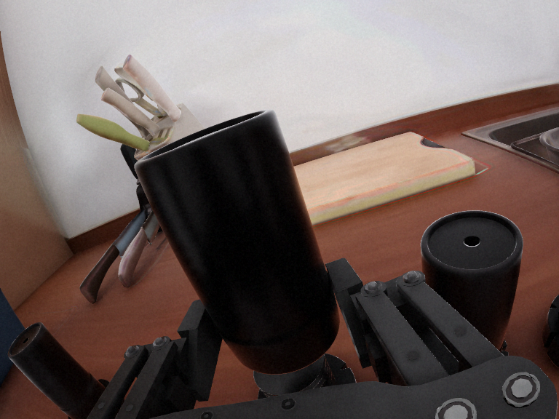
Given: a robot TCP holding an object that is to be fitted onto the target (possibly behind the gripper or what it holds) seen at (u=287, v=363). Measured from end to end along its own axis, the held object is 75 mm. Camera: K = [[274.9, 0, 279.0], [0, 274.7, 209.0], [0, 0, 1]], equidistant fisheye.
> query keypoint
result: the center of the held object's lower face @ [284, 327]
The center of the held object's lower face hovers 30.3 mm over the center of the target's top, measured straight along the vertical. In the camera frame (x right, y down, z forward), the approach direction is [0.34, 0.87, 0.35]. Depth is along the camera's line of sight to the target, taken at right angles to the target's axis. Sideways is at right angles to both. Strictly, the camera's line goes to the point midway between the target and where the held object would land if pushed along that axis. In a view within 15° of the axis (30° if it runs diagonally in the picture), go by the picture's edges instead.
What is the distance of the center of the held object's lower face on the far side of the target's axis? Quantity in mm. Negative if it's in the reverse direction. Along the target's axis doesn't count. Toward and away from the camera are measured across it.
-8
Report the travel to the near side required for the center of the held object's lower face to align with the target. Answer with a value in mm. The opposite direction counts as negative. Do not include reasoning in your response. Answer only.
-8
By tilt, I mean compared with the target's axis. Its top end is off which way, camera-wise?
Toward the camera.
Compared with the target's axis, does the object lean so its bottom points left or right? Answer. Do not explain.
left
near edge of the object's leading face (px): [308, 366]
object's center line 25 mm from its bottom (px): [262, 280]
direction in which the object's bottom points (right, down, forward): [0.29, 0.87, 0.40]
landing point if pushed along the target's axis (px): [306, 368]
